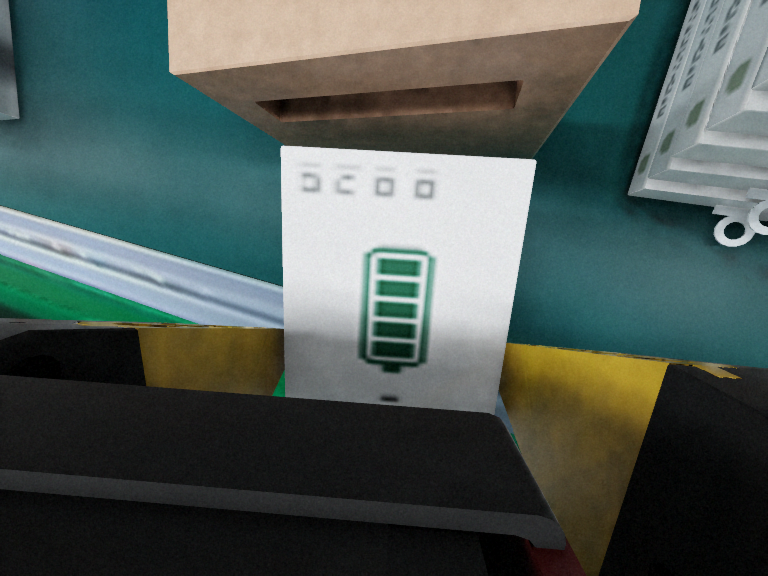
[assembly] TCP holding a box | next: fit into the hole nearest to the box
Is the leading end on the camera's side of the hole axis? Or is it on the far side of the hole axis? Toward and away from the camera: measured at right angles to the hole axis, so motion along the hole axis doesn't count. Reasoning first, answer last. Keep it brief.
Leading end at (406, 156), hole at (379, 105)
Gap along the axis ≈ 13.8 mm
Pushed straight in, it lands at (409, 111)
Its miss has a component of 4.1 px away from the camera
Scale that way ≈ 1.6 px/mm
Offset = 4.1 / 1.6 = 2.6 mm
Answer: Far side

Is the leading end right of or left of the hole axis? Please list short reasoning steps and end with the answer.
Leading end at (406, 156), hole at (379, 105)
Gap along the axis ≈ 13.8 mm
Pushed straight in, it lands at (409, 111)
Its miss has a component of 30.9 px right
Scale that way ≈ 3.19 px/mm
Offset = 30.9 / 3.19 = 9.7 mm
Answer: Right

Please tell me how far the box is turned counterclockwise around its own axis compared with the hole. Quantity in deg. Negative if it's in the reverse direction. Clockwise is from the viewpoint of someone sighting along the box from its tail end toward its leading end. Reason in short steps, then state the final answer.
Across its leading end, its midline runs from (287, 150) to (527, 163)
Matched to the hole, that would run from (299, 156) to (538, 156)
So it's rolled about 13° clockwise
Answer: -13

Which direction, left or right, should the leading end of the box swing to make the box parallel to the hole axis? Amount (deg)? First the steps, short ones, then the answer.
Leading end at (406, 156)
50 mm back along its center line: (395, 304)
If it were straight, that would be at (395, 307)
The difference has a component of 0.8 px right
At about 2.81 px/mm, that's 0.8 / 2.81 = 0.3 mm
Its tail end leans asin(0.3 / 50) = 0° that way
Answer: 0°

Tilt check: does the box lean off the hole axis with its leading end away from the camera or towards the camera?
Towards

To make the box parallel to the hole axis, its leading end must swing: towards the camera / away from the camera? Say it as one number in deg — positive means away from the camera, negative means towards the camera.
5

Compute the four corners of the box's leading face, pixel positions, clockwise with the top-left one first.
(279, 144), (537, 158), (519, 167), (294, 155)

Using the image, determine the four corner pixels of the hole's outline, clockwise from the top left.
(253, 101), (524, 79), (513, 108), (281, 122)

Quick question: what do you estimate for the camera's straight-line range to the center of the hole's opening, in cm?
10.4 cm

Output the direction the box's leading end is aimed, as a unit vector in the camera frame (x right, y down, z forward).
[0.06, -0.97, -0.22]
